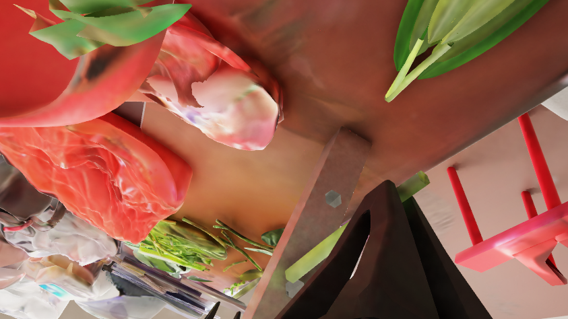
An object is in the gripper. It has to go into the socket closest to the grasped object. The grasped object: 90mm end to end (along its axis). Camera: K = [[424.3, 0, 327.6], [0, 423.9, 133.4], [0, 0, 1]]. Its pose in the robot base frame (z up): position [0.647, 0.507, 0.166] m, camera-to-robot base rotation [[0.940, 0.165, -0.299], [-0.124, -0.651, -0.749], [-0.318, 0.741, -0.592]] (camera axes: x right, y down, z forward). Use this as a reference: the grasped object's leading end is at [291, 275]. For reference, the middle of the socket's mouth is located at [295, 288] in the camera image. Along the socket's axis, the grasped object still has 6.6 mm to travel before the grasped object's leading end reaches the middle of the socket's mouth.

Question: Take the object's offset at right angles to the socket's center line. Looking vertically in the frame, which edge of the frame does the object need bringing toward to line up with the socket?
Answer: The bottom edge
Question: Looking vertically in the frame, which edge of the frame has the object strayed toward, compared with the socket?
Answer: The top edge
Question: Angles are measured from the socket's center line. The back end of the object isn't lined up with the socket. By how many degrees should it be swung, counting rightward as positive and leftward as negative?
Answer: -14°
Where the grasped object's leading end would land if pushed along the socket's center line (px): [287, 278]
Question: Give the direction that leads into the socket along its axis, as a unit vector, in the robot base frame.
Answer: [-0.51, -0.86, 0.00]
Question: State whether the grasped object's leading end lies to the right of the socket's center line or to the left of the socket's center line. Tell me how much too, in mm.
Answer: 4.2 mm left
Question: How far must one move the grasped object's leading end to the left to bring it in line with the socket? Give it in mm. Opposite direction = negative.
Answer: -4.2
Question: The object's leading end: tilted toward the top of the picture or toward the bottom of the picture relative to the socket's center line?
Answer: Down
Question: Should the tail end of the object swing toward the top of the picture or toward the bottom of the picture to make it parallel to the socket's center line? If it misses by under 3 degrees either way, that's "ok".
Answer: Down
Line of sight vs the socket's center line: 21 degrees
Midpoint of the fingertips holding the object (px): [389, 195]
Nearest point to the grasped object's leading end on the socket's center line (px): [299, 286]
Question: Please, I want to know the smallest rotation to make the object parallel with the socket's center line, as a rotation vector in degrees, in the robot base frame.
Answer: [14, -8, 9]
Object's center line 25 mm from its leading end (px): [321, 253]
